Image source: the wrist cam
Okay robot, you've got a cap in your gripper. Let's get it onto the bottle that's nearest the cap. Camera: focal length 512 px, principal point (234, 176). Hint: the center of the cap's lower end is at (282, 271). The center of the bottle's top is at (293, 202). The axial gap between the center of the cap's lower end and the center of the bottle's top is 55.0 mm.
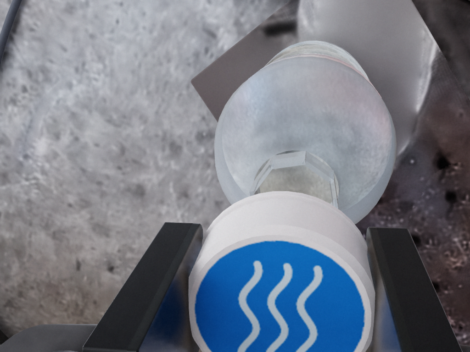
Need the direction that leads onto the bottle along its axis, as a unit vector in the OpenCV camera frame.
[0.16, -0.30, 0.94]
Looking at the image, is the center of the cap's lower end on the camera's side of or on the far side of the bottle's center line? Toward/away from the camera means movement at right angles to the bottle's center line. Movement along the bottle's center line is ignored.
camera's side
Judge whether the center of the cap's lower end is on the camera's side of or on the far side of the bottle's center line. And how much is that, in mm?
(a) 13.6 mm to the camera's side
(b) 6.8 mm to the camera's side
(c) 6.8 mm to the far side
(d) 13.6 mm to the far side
b
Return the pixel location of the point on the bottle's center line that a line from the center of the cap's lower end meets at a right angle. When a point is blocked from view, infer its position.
(278, 303)
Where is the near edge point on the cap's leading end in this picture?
(294, 191)
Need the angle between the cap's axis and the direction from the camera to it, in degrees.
30
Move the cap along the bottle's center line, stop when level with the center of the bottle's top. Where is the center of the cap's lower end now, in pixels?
(296, 180)
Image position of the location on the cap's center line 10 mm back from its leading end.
(280, 302)
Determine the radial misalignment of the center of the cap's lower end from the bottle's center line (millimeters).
6.8
